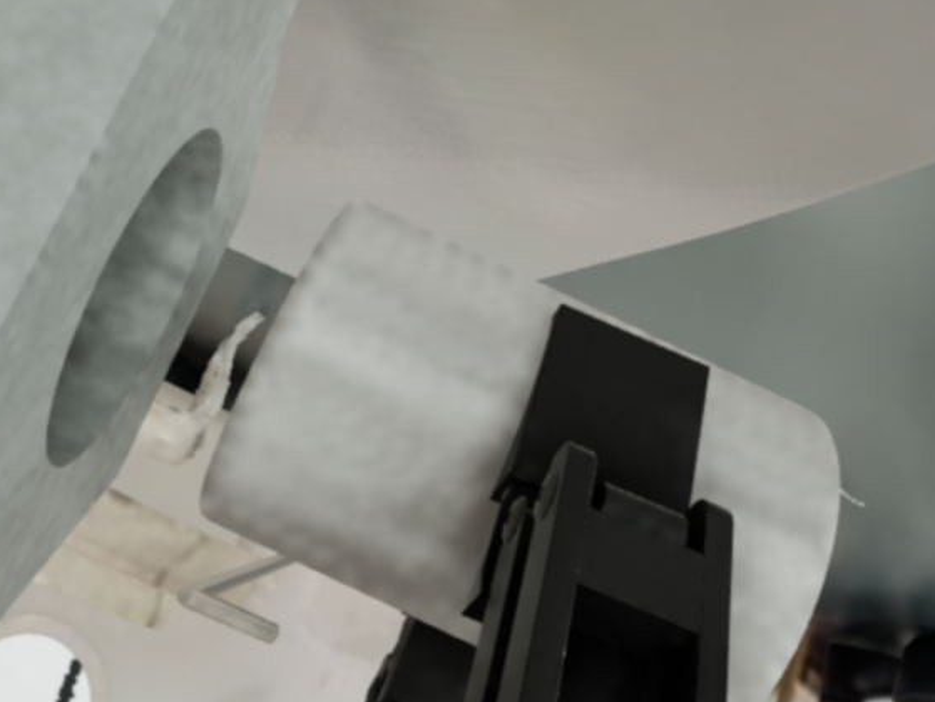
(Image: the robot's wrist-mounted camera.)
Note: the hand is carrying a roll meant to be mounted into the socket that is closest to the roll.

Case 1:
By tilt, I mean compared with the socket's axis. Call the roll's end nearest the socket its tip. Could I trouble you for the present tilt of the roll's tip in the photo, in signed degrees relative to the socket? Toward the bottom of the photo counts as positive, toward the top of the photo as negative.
-3°
